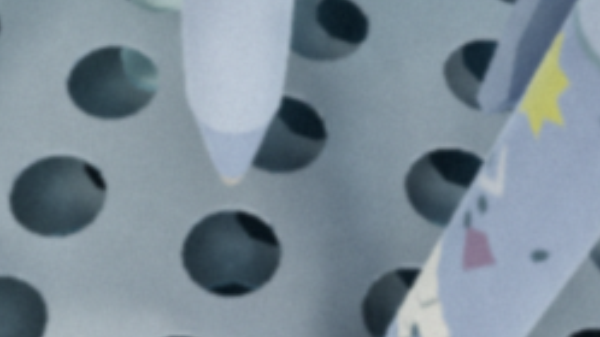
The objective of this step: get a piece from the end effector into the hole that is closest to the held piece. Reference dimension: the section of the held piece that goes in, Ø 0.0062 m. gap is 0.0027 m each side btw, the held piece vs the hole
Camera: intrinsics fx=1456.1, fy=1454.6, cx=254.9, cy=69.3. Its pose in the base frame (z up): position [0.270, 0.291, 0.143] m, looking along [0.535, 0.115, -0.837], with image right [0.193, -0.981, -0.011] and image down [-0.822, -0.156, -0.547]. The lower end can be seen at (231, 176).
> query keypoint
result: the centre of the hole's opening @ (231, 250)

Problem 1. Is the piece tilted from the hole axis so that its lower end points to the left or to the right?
Left
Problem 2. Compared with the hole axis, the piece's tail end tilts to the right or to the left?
Right
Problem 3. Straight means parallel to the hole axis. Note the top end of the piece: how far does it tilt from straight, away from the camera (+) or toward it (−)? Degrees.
6°
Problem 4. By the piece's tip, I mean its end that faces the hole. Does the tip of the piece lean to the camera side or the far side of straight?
It leans to the camera side, by 6°.
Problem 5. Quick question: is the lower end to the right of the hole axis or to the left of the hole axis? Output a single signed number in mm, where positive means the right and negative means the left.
0.5
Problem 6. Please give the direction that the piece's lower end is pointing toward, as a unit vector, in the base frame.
[-0.12, 0.02, -0.99]
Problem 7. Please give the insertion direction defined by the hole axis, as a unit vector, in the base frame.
[0.00, 0.00, -1.00]
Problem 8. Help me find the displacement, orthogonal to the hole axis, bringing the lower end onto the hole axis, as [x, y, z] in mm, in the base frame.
[0.0, 0.5, 0.0]
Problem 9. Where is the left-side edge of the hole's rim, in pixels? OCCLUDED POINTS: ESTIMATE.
(180, 253)
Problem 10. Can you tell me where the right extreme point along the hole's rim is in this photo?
(281, 247)
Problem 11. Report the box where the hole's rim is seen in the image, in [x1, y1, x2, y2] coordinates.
[181, 206, 280, 296]
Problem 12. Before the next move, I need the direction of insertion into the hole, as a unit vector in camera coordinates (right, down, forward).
[0.01, 0.55, 0.84]
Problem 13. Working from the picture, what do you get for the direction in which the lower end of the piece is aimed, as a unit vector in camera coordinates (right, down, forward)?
[-0.03, 0.64, 0.77]
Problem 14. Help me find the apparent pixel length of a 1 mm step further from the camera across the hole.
7.7
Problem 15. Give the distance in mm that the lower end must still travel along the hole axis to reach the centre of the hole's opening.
17.9 mm
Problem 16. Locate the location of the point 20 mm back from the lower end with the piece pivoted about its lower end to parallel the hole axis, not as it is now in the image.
(226, 73)
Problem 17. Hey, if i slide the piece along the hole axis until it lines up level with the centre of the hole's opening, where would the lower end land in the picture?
(235, 251)
